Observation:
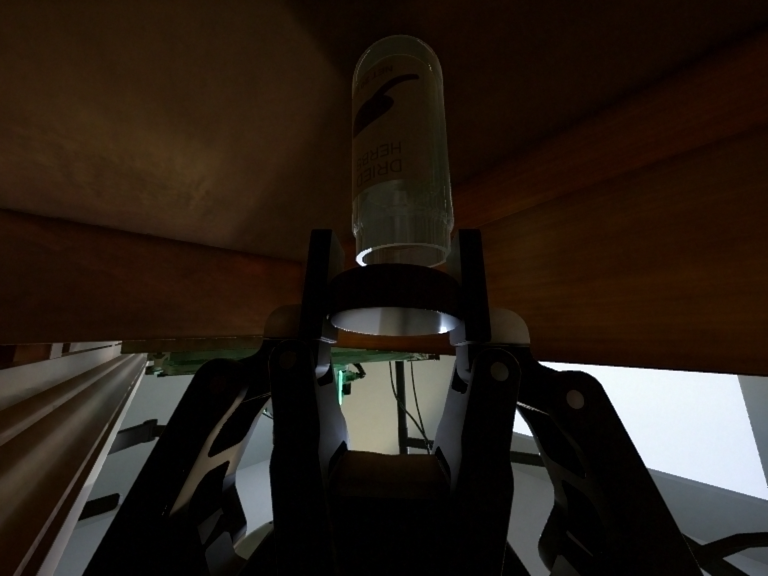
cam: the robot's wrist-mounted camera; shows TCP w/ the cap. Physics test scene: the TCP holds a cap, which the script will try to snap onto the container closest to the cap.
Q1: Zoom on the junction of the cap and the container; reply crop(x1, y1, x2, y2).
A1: crop(260, 110, 540, 390)
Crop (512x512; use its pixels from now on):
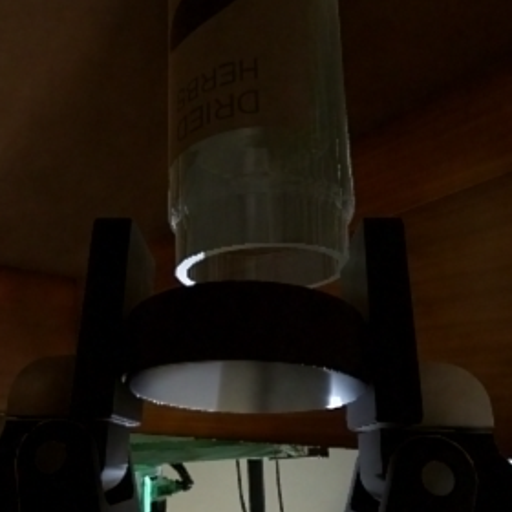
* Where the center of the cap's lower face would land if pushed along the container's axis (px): (242, 257)
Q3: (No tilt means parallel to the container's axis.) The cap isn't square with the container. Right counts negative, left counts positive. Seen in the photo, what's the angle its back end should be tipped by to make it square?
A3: -3°
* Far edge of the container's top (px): (261, 294)
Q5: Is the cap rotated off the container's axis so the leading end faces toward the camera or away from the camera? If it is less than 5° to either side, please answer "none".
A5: Away
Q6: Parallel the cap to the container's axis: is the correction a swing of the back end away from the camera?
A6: Yes
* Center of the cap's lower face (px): (245, 331)
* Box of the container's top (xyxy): [176, 243, 350, 295]
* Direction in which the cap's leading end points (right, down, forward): [0.03, -0.93, 0.36]
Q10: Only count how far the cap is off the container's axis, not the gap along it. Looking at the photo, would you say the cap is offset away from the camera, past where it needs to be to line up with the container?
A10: No
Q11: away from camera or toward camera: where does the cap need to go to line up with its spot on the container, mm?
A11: away from camera, 12.3 mm
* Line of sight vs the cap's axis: 70°
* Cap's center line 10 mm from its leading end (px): (244, 382)
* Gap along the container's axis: 14.8 mm
